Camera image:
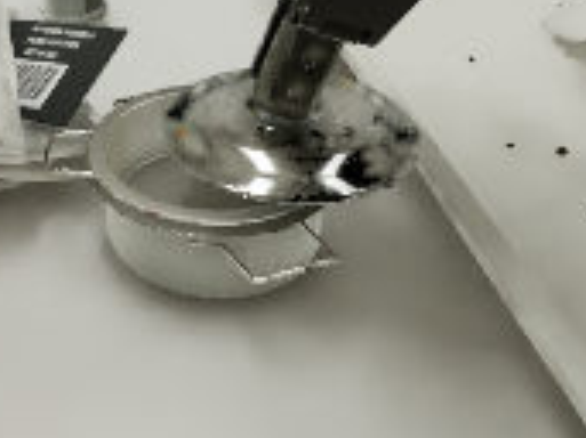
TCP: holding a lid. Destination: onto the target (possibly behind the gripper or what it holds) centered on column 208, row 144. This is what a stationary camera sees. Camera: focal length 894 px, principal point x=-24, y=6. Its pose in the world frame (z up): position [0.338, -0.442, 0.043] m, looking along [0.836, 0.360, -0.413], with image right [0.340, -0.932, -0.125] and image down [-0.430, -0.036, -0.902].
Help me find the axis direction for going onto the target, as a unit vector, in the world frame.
[0.00, 0.00, -1.00]
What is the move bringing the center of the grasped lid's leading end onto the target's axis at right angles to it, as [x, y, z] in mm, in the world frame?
[0.3, 28.9, 0.0]
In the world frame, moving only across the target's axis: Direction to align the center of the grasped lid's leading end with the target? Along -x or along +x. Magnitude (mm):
Can't tell exactly from this view: probably between 7.0 mm -x and 3.0 mm +x. A closer look or another angle would help.
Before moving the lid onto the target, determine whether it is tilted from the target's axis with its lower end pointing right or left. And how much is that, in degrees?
1 degree left
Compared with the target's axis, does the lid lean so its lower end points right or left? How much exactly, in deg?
1 degree left
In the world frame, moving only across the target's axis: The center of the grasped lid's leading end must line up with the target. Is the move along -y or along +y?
+y
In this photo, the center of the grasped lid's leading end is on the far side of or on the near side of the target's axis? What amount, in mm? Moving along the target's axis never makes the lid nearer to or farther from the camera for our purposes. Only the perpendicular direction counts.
Hard to tell from this view: probably between 8.0 mm to the near side and 3.0 mm to the far side. I'd look again from closer, or from another side.
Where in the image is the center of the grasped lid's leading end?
x=284, y=128
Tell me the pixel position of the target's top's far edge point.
x=212, y=82
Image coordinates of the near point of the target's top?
x=203, y=221
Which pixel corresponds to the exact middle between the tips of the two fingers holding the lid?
x=275, y=93
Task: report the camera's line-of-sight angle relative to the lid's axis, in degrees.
57
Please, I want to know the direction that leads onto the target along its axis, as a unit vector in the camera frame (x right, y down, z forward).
[0.12, 0.90, 0.41]
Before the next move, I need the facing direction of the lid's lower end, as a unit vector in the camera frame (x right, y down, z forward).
[0.11, 0.90, 0.41]
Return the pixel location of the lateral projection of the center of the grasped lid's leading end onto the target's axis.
x=208, y=122
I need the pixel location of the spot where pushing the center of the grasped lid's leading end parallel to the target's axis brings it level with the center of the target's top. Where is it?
x=283, y=151
